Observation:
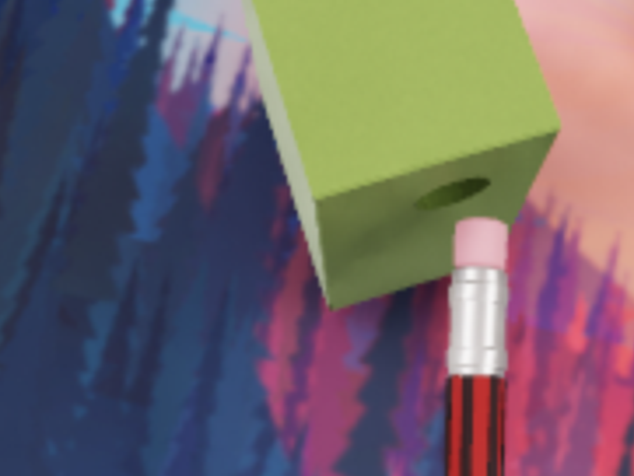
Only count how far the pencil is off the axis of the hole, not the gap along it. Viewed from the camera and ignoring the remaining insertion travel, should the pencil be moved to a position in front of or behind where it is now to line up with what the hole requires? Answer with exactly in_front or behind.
behind
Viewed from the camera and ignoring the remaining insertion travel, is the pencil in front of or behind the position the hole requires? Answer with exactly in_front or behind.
in_front
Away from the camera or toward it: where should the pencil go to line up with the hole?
Away from it
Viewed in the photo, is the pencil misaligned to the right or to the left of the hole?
Right
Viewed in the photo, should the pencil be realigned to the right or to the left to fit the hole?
Left
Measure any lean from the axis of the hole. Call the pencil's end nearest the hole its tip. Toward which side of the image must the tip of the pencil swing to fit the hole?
Left
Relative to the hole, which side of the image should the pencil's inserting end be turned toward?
Left
